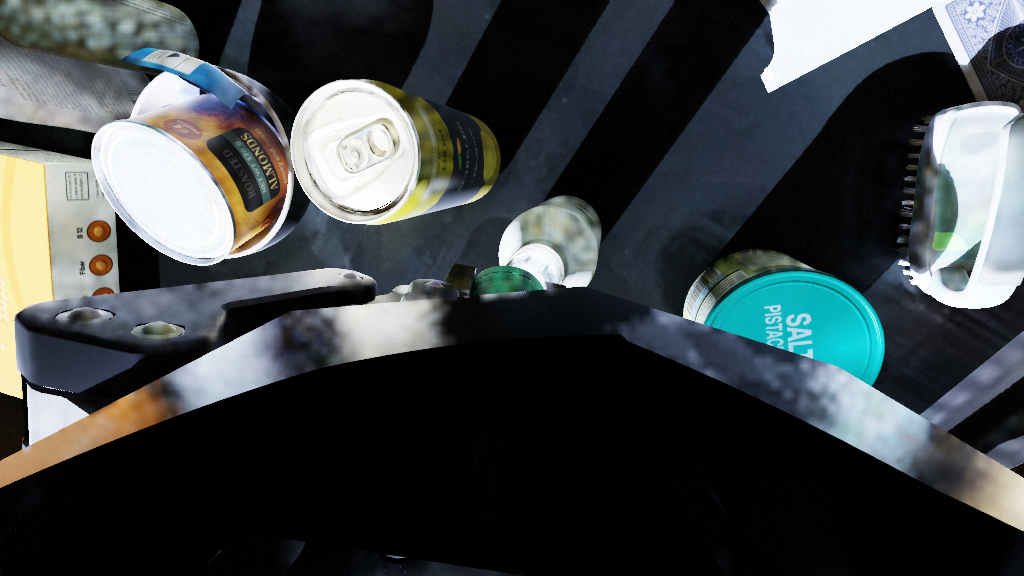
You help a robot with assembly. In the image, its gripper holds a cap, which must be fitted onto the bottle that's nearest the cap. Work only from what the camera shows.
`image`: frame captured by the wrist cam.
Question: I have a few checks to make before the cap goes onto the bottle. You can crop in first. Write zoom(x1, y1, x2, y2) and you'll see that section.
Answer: zoom(440, 240, 580, 380)
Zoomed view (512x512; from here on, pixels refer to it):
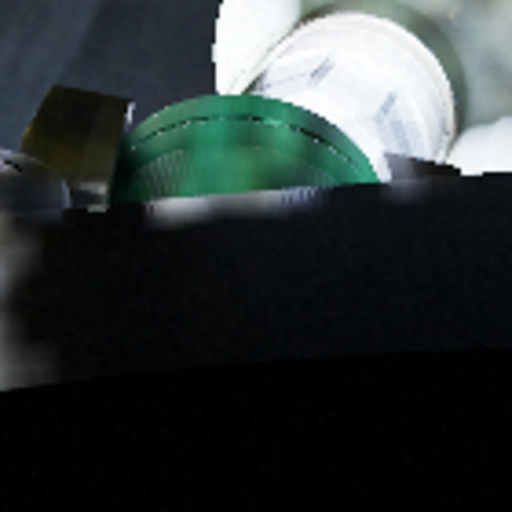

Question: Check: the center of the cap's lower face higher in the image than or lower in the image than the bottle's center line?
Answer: higher

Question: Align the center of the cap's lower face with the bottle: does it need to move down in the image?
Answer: yes

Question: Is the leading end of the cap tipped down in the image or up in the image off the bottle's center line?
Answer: up

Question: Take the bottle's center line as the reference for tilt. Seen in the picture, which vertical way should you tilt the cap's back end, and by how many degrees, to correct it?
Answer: Up, 25°
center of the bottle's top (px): [302, 181]
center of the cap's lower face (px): [244, 204]
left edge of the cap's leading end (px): [106, 206]
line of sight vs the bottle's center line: 17 deg
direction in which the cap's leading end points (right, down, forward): [0.08, -0.63, 0.77]
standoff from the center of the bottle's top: 12.3 mm
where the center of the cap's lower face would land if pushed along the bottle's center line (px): [270, 171]
